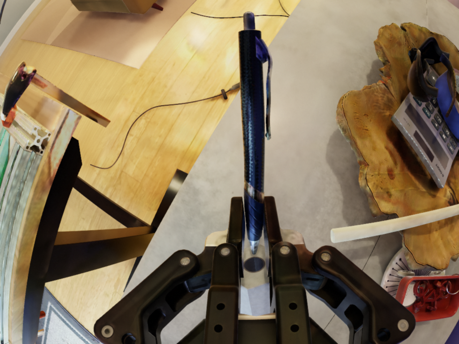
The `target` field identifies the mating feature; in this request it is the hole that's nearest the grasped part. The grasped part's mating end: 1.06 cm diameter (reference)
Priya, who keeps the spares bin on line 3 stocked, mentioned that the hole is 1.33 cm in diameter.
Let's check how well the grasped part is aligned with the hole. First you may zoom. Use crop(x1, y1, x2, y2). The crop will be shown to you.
crop(210, 190, 310, 290)
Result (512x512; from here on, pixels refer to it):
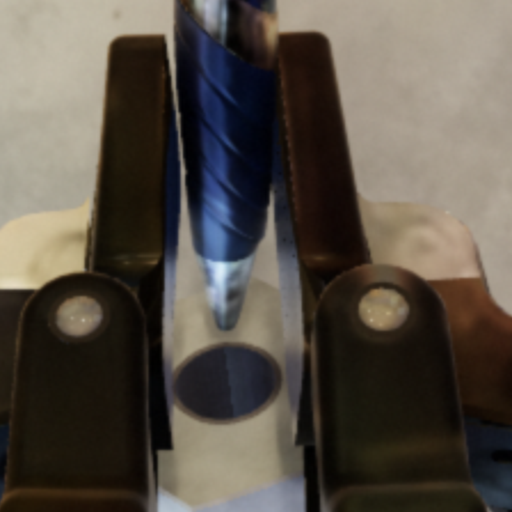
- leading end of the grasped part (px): (225, 323)
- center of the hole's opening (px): (225, 382)
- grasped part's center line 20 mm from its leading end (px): (227, 210)
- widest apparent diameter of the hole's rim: 101 px
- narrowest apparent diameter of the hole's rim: 72 px
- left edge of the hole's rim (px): (175, 389)
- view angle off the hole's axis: 43°
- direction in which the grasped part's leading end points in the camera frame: [0.05, 0.91, 0.41]
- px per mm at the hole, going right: 7.6

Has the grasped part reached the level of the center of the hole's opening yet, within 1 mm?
no
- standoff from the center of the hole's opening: 4.2 mm
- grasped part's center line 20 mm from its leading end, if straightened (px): (210, 210)
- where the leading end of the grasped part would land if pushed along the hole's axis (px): (228, 344)

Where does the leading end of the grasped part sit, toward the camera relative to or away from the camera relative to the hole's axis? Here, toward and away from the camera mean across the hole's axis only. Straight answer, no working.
away

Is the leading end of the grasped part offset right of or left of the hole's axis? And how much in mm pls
right, 1.1 mm

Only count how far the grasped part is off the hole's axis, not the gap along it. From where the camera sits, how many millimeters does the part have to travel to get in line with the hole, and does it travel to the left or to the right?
1.1 mm, to the left

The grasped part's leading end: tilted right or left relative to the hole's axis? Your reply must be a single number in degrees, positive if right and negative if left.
-6

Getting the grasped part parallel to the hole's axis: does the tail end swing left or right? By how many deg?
left, 6°
